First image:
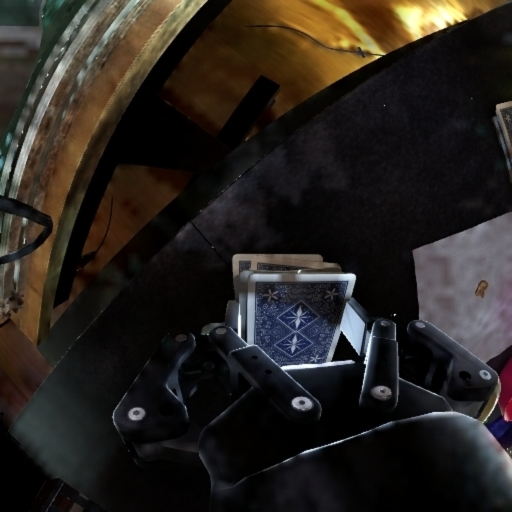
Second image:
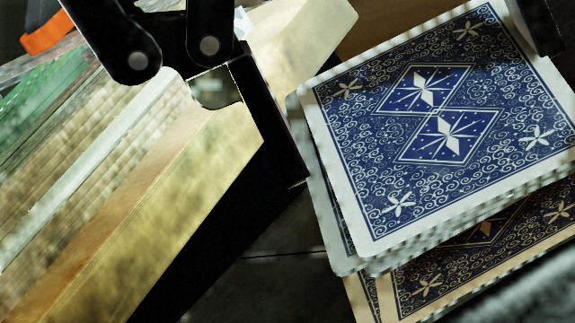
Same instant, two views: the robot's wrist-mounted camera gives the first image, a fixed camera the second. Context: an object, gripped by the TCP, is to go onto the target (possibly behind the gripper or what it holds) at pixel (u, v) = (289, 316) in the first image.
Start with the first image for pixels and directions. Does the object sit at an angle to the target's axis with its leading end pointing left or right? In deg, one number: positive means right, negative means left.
-4

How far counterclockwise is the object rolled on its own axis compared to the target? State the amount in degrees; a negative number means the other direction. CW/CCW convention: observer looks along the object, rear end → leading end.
5

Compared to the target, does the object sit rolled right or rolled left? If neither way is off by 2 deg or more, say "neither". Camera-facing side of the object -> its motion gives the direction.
Left

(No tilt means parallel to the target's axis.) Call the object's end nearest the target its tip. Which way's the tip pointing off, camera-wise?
Toward the camera.

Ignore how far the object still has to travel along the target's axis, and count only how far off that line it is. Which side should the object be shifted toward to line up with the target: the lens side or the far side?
the far side

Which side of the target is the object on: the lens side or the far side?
the lens side

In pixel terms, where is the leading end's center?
[288, 326]

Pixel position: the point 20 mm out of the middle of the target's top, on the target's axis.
[290, 330]

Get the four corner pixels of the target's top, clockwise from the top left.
[251, 254], [342, 263], [319, 365], [242, 359]

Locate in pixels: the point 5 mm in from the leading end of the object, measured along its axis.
[289, 331]

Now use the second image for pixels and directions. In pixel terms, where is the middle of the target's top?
[476, 201]

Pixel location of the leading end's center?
[427, 133]

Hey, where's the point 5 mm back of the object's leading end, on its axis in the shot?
[420, 118]

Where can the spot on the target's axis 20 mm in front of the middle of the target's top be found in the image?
[438, 140]

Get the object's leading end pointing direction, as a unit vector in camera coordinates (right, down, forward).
[0.41, 0.75, 0.52]

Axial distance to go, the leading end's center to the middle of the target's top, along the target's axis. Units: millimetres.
21.7 mm

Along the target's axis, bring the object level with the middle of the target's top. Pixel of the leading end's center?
[468, 199]

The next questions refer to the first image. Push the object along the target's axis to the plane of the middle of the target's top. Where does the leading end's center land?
[287, 311]

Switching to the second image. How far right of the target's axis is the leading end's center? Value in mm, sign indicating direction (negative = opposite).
-1.5

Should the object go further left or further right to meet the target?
right

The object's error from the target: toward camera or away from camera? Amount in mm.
Away from camera, 4.3 mm.

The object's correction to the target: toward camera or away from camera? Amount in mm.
Toward camera, 4.3 mm.
